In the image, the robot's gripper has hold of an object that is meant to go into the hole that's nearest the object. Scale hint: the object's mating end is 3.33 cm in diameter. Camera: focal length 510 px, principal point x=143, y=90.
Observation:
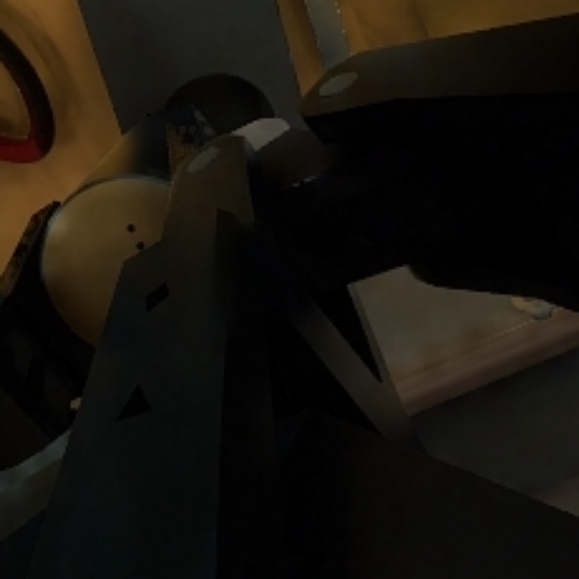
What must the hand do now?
Tilt the object's tail end 4 degrees to the right and 7 degrees further from the camera, pivoting on its leading end. Move the object 17.0 mm to the right and 3.8 mm nearer to the camera. Then slide it straight in.
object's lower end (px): x=170, y=159
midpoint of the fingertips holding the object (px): x=139, y=192
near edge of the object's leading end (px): x=157, y=109
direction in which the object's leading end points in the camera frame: [0.12, -0.09, 0.99]
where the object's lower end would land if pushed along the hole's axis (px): x=169, y=155
